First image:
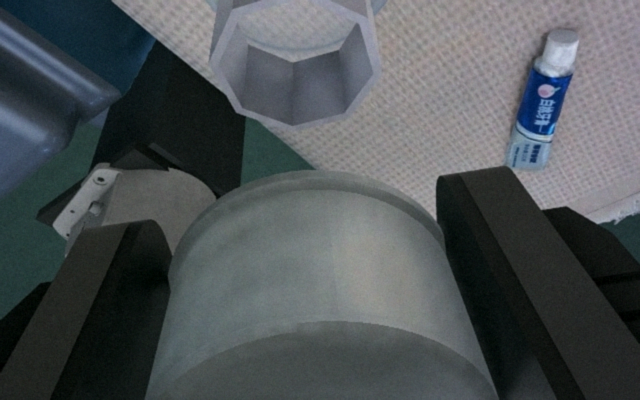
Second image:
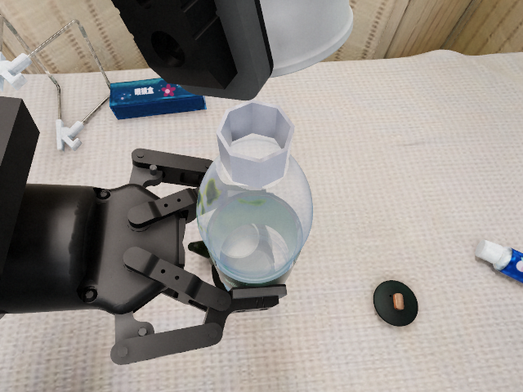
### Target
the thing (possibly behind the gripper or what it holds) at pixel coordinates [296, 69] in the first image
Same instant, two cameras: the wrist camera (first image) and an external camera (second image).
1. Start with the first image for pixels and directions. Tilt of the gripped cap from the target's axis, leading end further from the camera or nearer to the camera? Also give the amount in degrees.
further, 18°
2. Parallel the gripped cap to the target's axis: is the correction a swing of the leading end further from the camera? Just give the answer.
no
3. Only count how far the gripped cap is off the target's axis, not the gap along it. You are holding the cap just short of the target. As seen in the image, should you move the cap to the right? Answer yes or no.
No
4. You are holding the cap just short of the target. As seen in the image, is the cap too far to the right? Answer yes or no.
Yes
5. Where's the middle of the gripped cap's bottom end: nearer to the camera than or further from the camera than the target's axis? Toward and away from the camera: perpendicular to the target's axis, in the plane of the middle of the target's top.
further
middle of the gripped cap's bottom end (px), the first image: [313, 291]
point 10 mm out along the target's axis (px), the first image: [297, 112]
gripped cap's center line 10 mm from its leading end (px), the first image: [317, 356]
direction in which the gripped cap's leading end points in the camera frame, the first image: [-0.05, -0.54, 0.84]
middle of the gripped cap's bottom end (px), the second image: [278, 36]
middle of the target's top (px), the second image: [255, 129]
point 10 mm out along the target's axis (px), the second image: [255, 108]
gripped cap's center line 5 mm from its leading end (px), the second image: [274, 14]
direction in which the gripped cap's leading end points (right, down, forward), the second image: [0.23, 0.59, 0.77]
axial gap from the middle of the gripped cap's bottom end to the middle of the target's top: 36.4 mm
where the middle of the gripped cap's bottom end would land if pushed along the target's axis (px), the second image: [271, 132]
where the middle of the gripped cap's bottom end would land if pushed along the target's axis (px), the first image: [307, 96]
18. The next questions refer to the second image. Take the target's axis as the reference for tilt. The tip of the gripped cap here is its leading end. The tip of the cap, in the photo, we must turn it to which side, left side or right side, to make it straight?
left
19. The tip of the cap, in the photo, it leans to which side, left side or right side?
right
